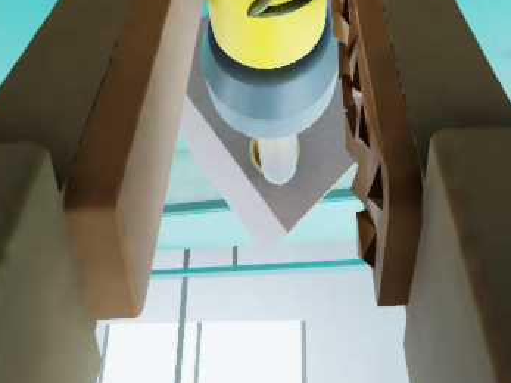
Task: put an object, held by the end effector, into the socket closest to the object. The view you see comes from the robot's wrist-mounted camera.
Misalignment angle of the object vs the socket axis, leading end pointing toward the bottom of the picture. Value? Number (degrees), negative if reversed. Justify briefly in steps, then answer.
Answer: Leading end at x=279, y=182
50 mm back along its center line: x=275, y=115
If it were straight, that would be at x=323, y=139
The difference has a component of 23.3 px toward the top of the picture
At about 6.05 px/mm, that's 23.3 / 6.05 = 3.9 mm
Its back end leans asin(3.9 / 50) = 4° that way, so its leading end points toward the bottom of the picture
Answer: 4

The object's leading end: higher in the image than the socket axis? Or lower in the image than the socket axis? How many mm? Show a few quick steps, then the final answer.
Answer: Leading end at x=279, y=182, socket at x=275, y=148
Gap along the axis ≈ 0.7 mm
Pushed straight in, it lands at x=279, y=182
Its miss has a component of 33.3 px toward the bottom of the picture
Scale that way ≈ 4.5 px/mm
Offset = 33.3 / 4.5 = 7.4 mm
Answer: 7.4 mm lower

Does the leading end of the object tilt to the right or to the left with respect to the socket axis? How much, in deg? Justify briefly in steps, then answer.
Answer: Leading end at x=279, y=182
50 mm back along its center line: x=275, y=115
If it were straight, that would be at x=323, y=139
The difference has a component of 47.8 px to the left
At about 5.53 px/mm, that's 47.8 / 5.53 = 8.6 mm
Its back end leans asin(8.6 / 50) = 10° that way, so its leading end points to the right
Answer: 10 degrees right
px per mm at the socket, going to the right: 3.9
